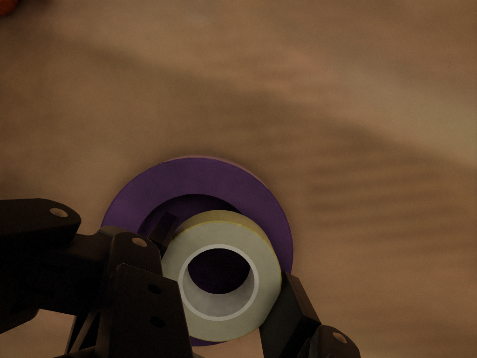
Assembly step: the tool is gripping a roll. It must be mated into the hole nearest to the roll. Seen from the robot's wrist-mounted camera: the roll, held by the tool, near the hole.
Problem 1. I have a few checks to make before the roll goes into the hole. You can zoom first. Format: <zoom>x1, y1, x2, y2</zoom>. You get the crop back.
<zoom>50, 68, 340, 358</zoom>
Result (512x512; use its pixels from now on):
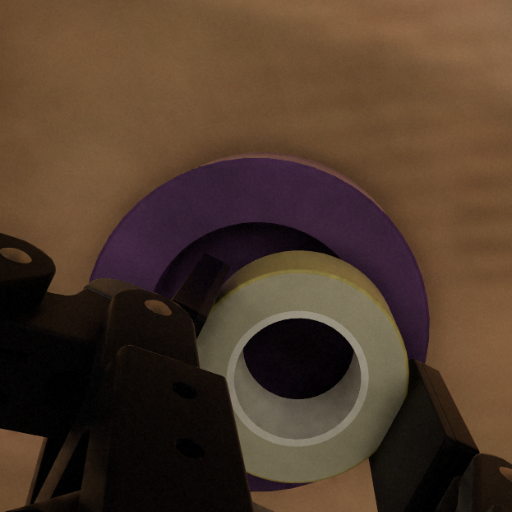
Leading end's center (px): (298, 346)
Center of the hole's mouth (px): (258, 331)
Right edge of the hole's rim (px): (366, 345)
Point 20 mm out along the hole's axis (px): (249, 365)
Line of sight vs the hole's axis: 20°
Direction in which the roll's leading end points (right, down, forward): [-0.05, -0.13, 0.99]
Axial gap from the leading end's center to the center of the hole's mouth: 1.6 mm
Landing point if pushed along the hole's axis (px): (298, 343)
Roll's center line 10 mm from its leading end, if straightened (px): (297, 363)

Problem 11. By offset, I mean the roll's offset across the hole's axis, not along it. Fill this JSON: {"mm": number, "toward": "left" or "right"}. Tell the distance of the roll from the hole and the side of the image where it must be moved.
{"mm": 9.7, "toward": "left"}

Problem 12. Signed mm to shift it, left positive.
9.7 mm

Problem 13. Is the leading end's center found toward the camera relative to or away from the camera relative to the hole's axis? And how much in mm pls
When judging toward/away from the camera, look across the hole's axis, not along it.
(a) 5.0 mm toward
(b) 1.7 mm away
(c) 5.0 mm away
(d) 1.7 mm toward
b

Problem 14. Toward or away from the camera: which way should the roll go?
Toward the camera

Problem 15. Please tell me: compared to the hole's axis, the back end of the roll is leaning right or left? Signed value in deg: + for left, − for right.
-1
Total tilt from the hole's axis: 1°
